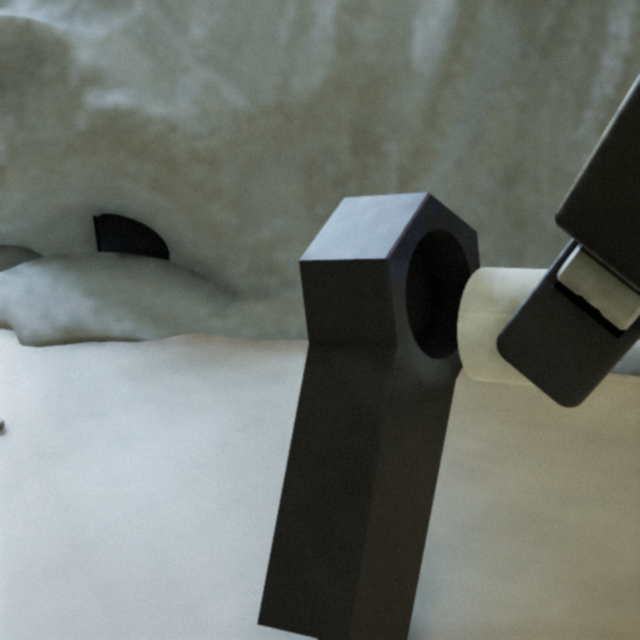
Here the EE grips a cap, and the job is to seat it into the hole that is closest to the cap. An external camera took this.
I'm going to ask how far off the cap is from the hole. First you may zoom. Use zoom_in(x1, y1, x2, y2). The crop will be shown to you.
zoom_in(270, 210, 640, 580)
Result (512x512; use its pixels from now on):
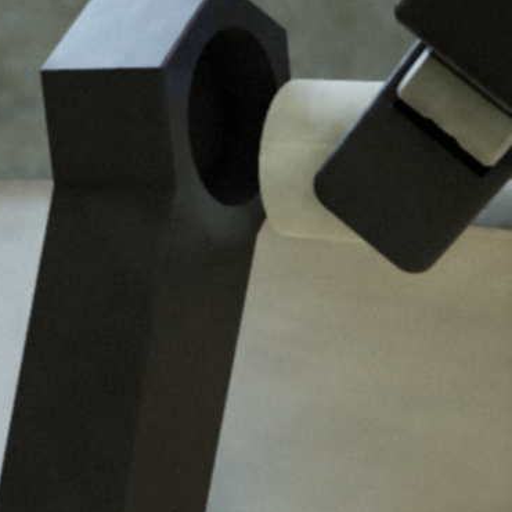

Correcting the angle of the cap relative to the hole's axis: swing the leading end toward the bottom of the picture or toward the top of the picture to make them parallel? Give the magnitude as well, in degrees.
3° down

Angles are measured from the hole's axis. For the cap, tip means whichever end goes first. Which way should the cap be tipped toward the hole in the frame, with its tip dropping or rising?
dropping

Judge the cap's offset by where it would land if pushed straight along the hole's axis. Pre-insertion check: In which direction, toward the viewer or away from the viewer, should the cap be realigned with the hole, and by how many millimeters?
Toward the viewer, 6.2 mm

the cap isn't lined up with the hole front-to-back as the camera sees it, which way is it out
back, away from the camera

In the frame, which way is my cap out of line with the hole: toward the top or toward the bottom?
bottom

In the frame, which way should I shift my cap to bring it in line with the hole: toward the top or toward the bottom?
top

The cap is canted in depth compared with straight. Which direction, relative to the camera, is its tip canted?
Toward the camera

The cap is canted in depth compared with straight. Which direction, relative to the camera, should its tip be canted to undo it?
Away from the camera

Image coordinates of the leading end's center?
[293, 157]

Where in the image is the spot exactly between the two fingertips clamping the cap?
[399, 190]

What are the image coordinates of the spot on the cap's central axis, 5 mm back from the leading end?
[321, 159]

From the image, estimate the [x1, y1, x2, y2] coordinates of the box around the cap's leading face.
[259, 79, 325, 235]

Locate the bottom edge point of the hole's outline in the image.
[234, 207]

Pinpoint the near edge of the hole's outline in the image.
[187, 115]

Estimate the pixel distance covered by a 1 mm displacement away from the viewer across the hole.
3.1

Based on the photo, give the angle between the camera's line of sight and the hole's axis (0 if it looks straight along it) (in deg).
60

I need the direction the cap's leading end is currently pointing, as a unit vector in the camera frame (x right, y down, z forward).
[-0.84, -0.06, 0.54]

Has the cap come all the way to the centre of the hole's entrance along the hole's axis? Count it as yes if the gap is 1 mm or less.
No

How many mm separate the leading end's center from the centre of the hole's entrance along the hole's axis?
7.5 mm

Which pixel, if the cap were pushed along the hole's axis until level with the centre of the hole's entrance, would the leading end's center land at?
[253, 157]
